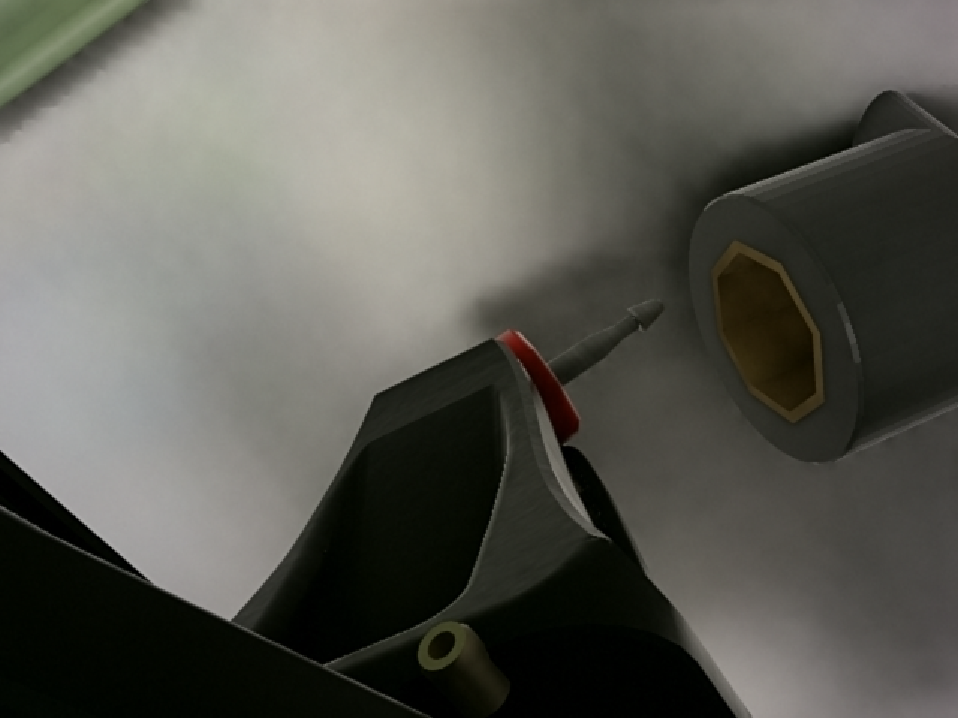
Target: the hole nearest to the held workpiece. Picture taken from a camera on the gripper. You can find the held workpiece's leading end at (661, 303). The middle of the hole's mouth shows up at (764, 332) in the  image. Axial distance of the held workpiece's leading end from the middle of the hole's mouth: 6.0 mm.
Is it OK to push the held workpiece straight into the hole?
Not yet. Tilt the held workpiece's tail end 12° toward the top of the picture and 10° toward the viewer, pivoting on its leading end. Move the held workpiece 9.0 mm toward the bottom of the picture and 13.8 mm toward the viewer. Then push it straight in.
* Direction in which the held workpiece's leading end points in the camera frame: [0.83, -0.56, 0.07]
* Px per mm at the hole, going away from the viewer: 3.7
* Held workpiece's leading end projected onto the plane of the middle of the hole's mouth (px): (697, 289)
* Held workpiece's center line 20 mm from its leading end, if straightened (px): (536, 351)
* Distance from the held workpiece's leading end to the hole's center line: 16.5 mm
